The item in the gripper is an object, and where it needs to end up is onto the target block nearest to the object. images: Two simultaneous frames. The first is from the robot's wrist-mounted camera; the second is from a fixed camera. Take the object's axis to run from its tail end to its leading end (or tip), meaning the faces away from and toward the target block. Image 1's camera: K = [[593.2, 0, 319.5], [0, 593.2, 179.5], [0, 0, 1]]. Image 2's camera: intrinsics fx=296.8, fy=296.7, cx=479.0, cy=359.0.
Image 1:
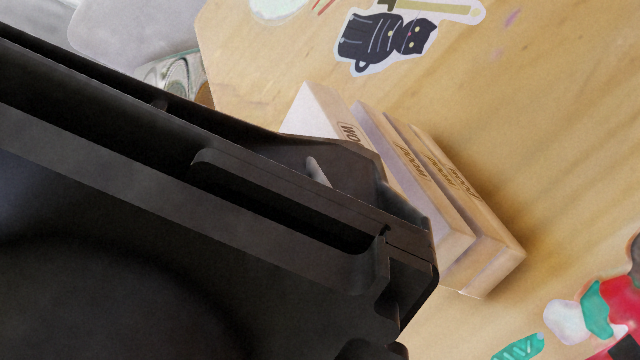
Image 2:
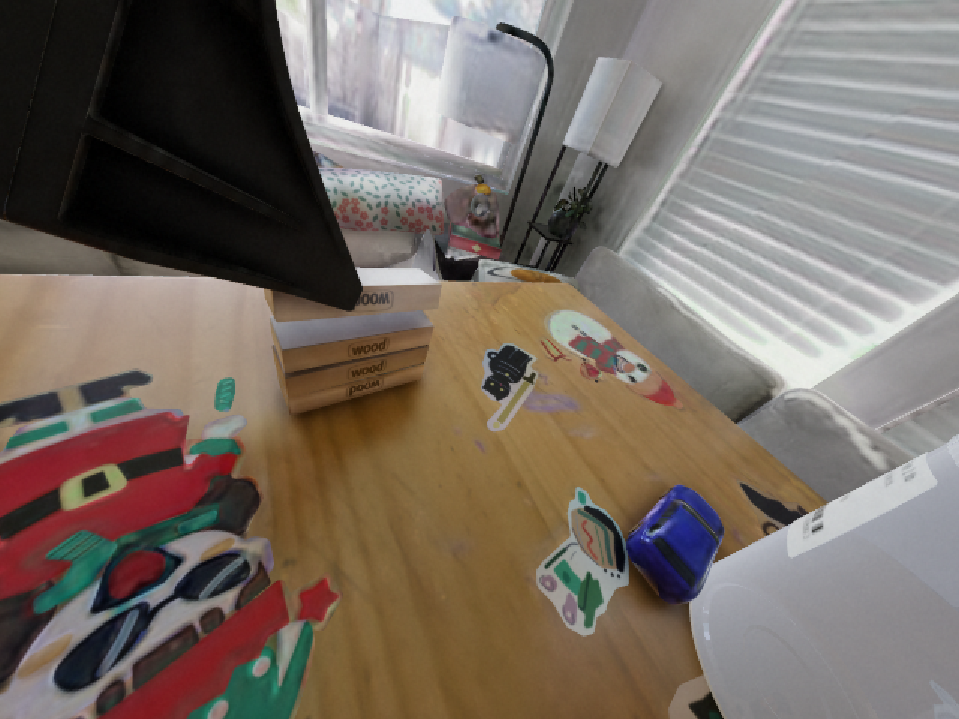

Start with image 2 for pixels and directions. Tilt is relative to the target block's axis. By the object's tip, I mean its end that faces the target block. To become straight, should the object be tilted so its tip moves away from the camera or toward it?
It should be tilted so its tip moves away from the camera.

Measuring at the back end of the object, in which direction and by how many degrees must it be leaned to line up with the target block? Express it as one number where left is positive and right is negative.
-2.4°
